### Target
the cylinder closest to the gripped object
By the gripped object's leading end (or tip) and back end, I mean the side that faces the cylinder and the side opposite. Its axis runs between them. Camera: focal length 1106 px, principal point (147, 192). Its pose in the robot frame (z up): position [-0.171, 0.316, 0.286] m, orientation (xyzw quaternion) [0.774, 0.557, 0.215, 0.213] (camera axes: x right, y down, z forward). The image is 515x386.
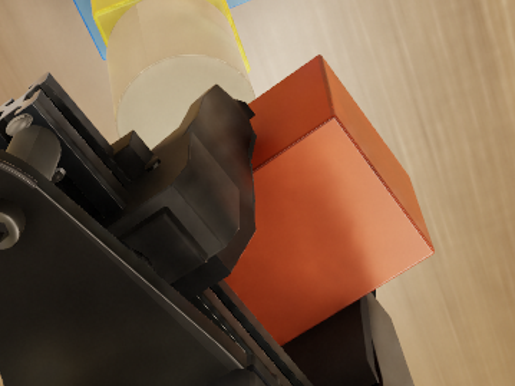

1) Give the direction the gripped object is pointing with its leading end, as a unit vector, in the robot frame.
[0.21, 0.10, -0.97]

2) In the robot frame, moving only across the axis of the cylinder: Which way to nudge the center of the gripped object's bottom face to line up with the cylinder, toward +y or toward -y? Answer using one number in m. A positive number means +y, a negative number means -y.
-0.0039

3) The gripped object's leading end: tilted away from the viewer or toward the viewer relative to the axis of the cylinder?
away

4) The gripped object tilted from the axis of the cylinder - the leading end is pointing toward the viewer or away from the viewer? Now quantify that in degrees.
away, 11.7 degrees

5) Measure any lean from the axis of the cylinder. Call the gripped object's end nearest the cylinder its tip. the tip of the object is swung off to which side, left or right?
right

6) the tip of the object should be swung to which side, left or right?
left

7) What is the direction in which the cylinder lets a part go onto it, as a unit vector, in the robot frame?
[0.00, 0.00, -1.00]

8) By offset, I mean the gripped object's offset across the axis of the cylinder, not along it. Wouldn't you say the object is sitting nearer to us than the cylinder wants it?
No
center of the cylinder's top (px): (186, 118)
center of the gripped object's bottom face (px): (230, 206)
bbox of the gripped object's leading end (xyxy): [57, 52, 412, 341]
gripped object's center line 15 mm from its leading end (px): (231, 243)
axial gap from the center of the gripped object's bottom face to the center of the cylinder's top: 0.0297 m
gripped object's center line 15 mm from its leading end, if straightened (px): (244, 255)
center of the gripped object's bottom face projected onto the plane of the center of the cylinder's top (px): (208, 124)
